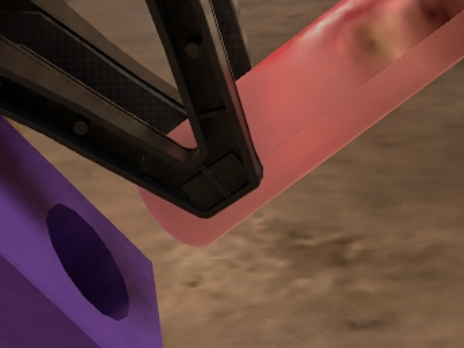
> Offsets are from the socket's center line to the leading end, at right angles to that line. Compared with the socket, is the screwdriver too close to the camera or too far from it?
Too far

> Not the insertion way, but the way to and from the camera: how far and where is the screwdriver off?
2 mm too far from the camera

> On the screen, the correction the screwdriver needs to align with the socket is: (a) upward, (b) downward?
(b) downward

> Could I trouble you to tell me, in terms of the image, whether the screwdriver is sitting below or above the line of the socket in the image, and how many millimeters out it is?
Above, 1 mm

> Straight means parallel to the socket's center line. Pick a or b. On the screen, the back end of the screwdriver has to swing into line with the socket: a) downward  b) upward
a

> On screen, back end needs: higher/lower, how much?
Lower, 4°

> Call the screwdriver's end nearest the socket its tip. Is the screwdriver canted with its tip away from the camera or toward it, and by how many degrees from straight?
Tip away from the camera, 2°

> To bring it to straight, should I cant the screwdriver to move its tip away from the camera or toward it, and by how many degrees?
Tip toward the camera, 2°

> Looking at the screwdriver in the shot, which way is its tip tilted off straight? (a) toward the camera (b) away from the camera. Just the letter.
b
